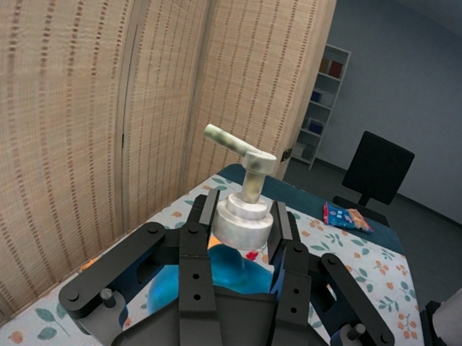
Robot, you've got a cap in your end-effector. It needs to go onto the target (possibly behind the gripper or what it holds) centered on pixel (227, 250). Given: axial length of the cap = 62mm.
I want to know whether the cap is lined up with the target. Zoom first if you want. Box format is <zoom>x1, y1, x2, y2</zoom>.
<zoom>180, 160, 310, 290</zoom>
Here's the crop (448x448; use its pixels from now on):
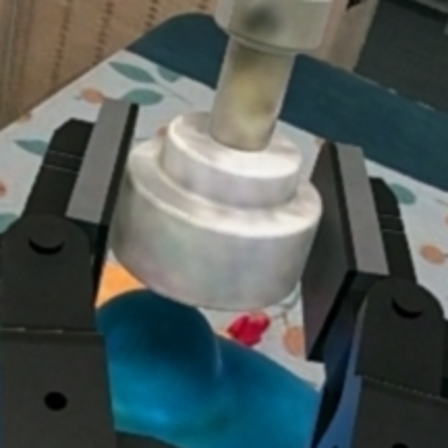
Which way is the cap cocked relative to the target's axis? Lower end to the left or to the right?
Right
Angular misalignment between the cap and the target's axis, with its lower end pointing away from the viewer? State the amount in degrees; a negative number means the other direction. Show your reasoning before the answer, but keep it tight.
If it were straight, the cap would be seen about 50° from end-on
It's seen about 59° from end-on
Its top leans 59 - 50 = 9° away from the viewer, so its lower end points toward the viewer
Final answer: -9
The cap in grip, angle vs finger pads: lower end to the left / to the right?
Left
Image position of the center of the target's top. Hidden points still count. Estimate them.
[163, 311]
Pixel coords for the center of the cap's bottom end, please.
[204, 254]
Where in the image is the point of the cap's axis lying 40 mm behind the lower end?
[261, 53]
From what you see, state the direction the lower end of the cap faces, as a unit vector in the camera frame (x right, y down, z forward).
[-0.22, 0.93, 0.29]
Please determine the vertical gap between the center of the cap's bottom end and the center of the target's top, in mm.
17.0 mm
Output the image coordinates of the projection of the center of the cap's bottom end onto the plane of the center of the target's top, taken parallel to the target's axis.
[181, 316]
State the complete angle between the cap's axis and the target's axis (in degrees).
9°
